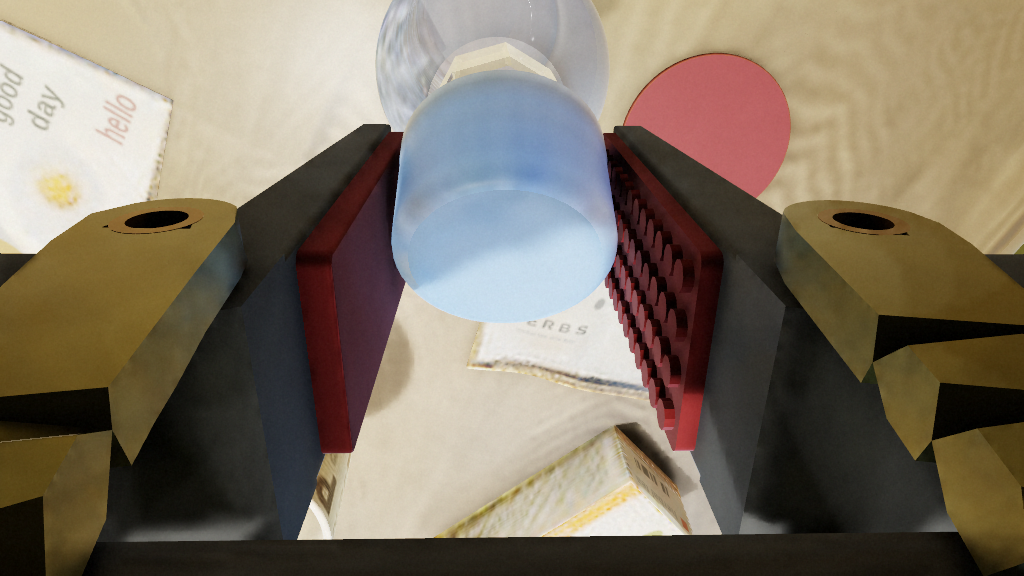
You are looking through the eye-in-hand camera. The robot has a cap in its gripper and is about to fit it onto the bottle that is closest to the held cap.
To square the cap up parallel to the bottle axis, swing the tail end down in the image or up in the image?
up
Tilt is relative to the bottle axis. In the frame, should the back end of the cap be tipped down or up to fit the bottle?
up
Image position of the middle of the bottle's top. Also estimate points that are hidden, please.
(499, 134)
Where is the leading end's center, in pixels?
(503, 156)
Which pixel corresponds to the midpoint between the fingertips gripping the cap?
(502, 197)
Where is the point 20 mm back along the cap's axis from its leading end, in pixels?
(504, 248)
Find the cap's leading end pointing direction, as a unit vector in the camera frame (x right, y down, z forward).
[-0.02, -0.77, 0.64]
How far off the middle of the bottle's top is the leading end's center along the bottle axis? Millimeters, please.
Hard to tell when looking along the axis: probably 11 to 24 mm. A look from the side would help.
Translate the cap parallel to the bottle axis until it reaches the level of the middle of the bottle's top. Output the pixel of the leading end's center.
(500, 132)
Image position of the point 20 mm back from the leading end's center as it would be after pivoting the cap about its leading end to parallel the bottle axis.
(507, 200)
